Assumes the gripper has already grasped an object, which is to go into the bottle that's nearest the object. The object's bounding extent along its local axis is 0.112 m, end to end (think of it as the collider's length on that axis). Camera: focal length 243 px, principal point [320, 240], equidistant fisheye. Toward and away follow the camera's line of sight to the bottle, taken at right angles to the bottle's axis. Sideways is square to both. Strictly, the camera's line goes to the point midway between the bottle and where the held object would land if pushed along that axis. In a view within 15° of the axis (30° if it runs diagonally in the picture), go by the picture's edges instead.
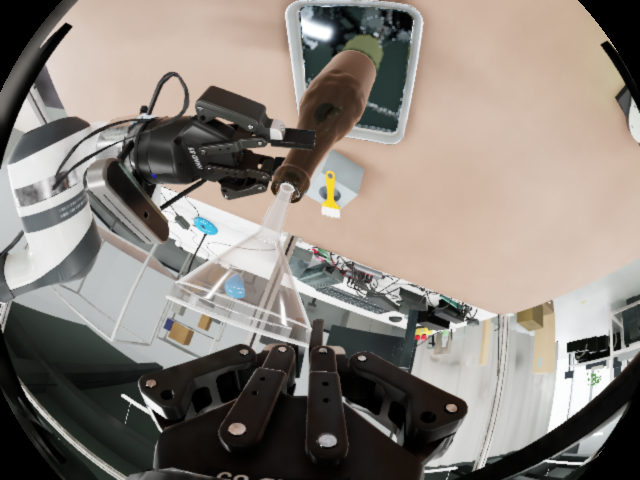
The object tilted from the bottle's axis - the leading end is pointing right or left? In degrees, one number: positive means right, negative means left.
-3.6

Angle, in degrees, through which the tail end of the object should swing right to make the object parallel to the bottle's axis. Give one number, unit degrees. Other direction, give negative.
-3.6

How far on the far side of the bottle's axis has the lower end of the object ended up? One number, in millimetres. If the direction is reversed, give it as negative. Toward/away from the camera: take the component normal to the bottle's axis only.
-10.4
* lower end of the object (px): [287, 187]
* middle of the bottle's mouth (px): [285, 192]
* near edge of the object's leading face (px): [289, 183]
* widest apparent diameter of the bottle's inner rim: 24 px
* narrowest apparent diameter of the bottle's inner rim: 14 px
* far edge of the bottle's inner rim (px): [282, 198]
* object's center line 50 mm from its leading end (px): [265, 242]
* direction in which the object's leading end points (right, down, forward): [0.24, -0.87, 0.43]
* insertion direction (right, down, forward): [0.29, -0.83, 0.47]
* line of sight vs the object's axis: 55.3°
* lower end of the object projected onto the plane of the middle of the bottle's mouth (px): [288, 185]
